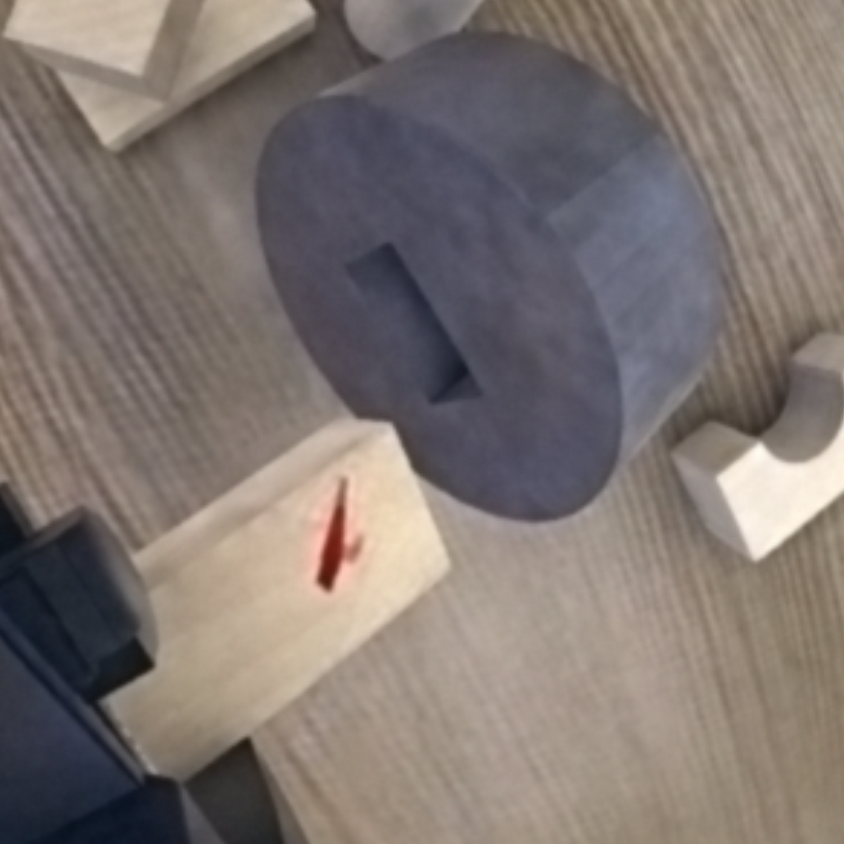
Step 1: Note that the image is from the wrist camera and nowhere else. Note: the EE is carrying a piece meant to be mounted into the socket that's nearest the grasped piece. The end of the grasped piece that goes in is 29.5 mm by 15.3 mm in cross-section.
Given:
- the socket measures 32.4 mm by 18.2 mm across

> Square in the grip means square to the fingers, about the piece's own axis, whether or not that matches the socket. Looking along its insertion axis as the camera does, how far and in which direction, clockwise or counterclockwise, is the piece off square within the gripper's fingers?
It's 11° clockwise off square in the fingers.

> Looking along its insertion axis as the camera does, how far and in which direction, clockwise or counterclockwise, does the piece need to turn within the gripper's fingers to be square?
It needs to turn 11° counterclockwise in the fingers.

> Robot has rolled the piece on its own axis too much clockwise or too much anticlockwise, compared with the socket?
clockwise

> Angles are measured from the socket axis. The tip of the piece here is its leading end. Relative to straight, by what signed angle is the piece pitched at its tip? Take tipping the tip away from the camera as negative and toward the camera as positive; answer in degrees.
-4°

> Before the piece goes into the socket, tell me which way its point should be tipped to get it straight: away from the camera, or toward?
Toward

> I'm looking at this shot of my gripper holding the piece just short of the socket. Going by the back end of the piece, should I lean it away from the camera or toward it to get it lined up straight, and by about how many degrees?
Away from the camera, 4°

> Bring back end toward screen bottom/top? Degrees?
Toward screen bottom, 2°

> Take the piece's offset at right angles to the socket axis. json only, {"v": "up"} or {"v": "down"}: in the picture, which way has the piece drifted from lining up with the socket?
{"v": "down"}

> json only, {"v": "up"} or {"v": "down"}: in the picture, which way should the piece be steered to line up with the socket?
{"v": "up"}
